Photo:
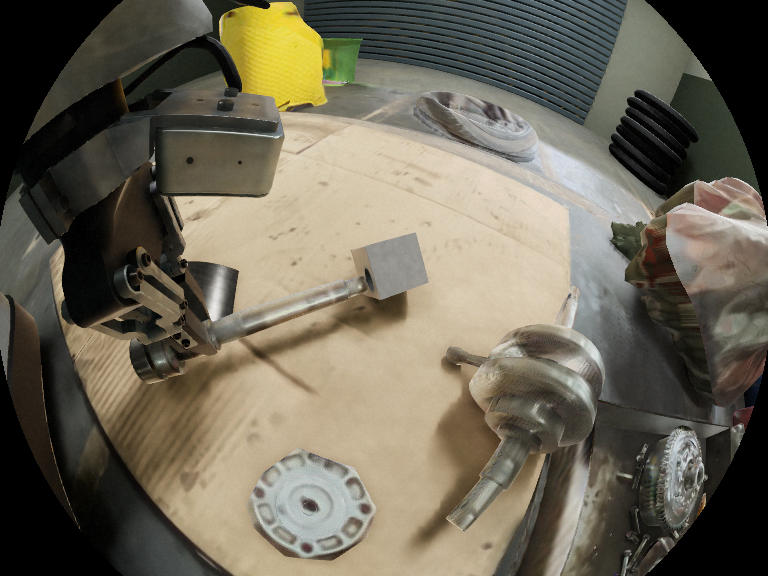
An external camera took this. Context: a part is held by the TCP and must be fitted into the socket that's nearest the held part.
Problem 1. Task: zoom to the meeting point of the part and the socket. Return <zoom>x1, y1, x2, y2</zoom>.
<zoom>290, 230, 390, 330</zoom>
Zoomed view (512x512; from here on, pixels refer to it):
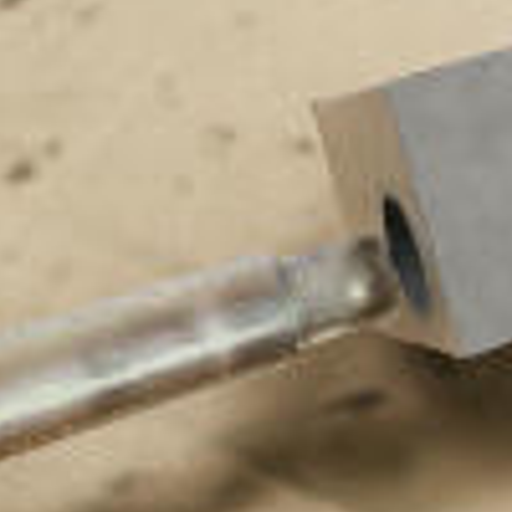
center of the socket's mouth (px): [405, 254]
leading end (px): [385, 274]
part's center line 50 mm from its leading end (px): [55, 379]
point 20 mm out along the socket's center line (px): [277, 297]
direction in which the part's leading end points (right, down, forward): [0.89, -0.29, 0.35]
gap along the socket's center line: 0.36 cm
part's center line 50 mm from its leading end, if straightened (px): [56, 384]
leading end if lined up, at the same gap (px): [383, 262]
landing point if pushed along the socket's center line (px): [408, 266]
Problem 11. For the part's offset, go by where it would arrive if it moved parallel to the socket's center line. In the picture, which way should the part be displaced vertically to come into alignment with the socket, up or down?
Up
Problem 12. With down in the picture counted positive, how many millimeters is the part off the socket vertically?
1.8 mm
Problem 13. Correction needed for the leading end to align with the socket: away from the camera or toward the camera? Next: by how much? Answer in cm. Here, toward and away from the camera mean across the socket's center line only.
Hard to tell from this view: probably between 0.80 cm toward and 0.40 cm away. A closer look or another angle would help.
